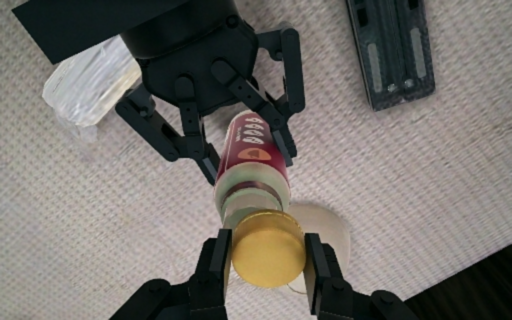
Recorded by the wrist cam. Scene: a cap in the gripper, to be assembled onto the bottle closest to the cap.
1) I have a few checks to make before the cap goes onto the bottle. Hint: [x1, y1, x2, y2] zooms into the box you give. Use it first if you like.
[180, 170, 330, 320]
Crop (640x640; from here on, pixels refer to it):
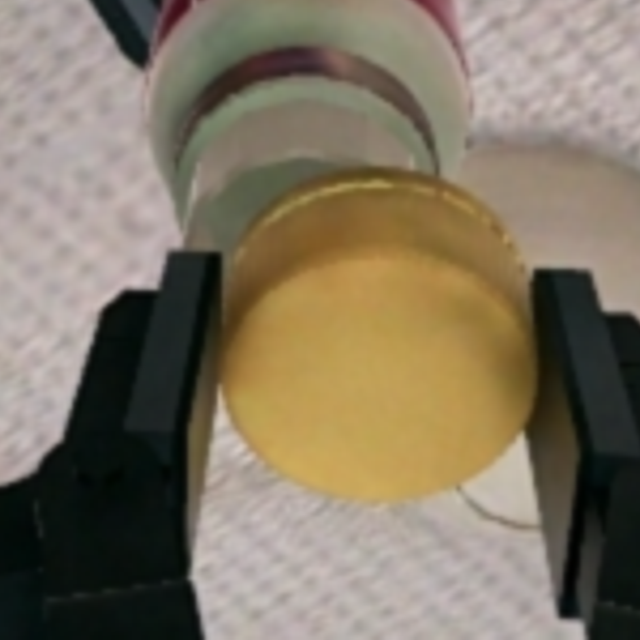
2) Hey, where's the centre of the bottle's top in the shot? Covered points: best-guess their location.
(304, 255)
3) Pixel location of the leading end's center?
(377, 293)
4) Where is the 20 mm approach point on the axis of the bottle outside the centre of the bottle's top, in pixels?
(302, 353)
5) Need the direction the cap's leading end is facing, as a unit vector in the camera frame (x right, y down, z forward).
[0.03, -0.42, 0.91]
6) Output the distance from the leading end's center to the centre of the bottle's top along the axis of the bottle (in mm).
8.5
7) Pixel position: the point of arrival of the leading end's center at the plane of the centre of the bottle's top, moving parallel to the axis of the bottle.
(375, 254)
